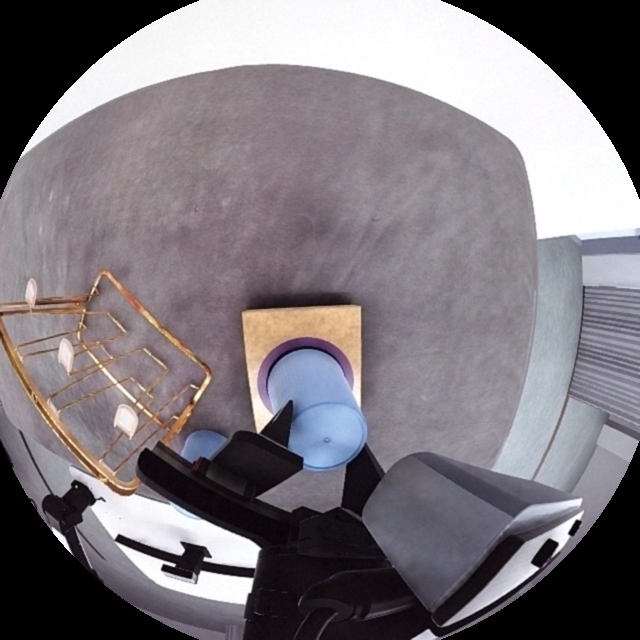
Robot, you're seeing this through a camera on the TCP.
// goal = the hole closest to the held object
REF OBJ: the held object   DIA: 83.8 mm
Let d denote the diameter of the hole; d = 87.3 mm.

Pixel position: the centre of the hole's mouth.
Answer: [306, 385]

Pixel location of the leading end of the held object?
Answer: [307, 387]

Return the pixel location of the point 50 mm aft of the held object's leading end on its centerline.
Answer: [314, 406]

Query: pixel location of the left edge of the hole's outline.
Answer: [266, 391]

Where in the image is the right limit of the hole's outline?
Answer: [345, 377]

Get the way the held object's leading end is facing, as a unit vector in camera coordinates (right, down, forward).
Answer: [-0.17, -0.06, 0.98]

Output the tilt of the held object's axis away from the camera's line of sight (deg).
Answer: 21°

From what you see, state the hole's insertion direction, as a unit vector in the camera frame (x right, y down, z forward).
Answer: [-0.13, -0.12, 0.98]

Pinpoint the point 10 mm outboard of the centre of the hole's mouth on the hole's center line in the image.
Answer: [306, 388]

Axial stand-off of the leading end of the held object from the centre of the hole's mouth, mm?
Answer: Unclear from this far: about 0 to 16 mm. A closer look would settle it.

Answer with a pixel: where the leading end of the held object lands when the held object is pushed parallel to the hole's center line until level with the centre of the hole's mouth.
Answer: [306, 385]

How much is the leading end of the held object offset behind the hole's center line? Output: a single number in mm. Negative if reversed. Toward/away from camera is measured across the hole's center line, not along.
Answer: +1.0

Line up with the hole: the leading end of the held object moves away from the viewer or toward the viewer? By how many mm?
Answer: toward, 1.0 mm

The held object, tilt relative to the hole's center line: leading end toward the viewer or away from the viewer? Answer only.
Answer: away

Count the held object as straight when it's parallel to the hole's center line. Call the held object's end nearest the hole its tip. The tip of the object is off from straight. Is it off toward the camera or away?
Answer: away

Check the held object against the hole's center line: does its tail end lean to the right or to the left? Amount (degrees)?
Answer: right, 3°
